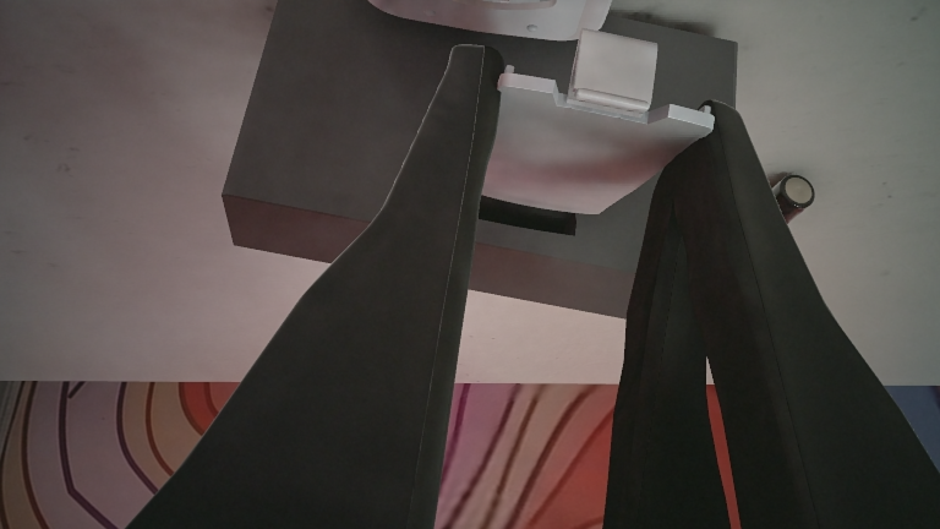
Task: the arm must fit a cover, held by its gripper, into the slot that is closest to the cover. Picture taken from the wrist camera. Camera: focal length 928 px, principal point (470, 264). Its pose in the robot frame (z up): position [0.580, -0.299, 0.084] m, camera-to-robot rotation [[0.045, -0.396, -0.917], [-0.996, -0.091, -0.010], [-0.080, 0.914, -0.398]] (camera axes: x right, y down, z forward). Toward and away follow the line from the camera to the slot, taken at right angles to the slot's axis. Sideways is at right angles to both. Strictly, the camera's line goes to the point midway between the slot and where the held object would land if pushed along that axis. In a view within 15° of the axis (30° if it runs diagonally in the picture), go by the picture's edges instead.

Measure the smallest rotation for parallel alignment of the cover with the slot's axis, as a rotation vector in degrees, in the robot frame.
[1, 16, -1]
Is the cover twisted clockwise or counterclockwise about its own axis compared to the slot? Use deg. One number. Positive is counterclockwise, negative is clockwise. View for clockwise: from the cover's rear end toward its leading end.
0.1
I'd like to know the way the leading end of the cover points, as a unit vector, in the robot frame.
[-0.96, 0.07, -0.28]
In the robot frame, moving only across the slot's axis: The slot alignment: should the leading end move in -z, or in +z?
-z
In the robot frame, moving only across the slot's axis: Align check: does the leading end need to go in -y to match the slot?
no
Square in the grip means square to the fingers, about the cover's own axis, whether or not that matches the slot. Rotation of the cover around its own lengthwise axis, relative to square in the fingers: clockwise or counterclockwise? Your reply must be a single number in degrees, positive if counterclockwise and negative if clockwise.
1.1
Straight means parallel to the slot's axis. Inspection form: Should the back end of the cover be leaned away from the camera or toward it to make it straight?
The back end should be leaned 15.8° away from the camera.
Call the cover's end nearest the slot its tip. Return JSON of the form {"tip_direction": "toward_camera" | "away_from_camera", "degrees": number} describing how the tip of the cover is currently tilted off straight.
{"tip_direction": "away_from_camera", "degrees": 15.8}
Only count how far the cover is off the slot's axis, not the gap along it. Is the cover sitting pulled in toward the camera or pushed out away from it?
Pulled in toward the camera, 1 mm.
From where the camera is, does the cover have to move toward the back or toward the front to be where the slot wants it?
back
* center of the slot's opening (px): (504, 209)
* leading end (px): (526, 198)
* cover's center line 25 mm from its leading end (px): (552, 167)
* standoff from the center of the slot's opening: 9 mm
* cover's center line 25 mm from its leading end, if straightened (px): (557, 125)
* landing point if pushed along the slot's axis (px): (518, 219)
